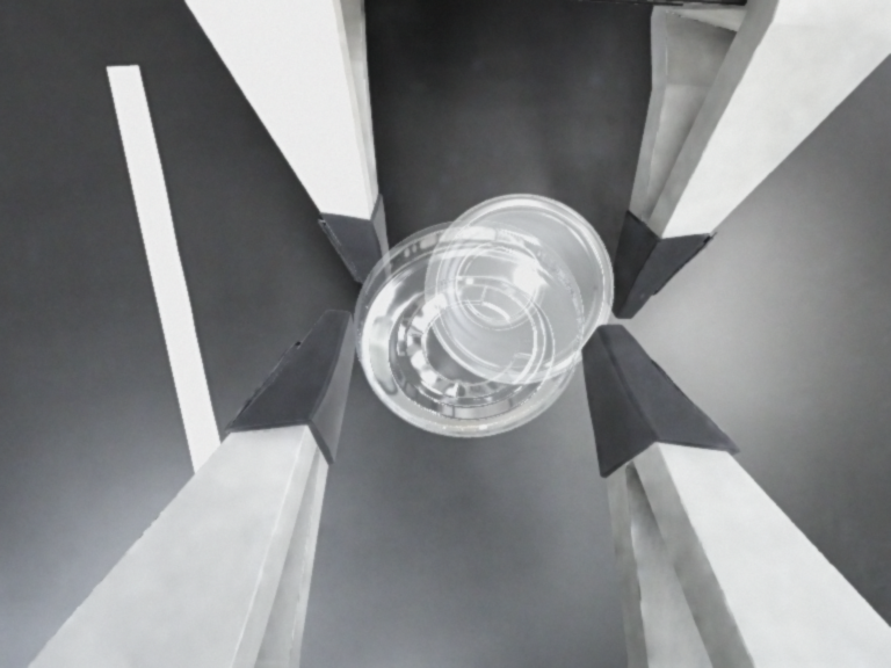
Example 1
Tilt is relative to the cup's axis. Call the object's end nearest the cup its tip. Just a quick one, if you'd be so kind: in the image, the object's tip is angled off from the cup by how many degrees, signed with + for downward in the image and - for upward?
-21°

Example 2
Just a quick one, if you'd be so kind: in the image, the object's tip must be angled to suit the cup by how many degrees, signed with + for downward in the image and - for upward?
+21°

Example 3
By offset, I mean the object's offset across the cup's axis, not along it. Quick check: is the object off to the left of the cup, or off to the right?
It's off to the left.

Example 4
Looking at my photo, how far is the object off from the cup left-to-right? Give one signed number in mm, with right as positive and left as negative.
-13 mm

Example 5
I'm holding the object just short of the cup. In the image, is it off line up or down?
down

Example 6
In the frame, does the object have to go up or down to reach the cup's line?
It has to go up in the frame.
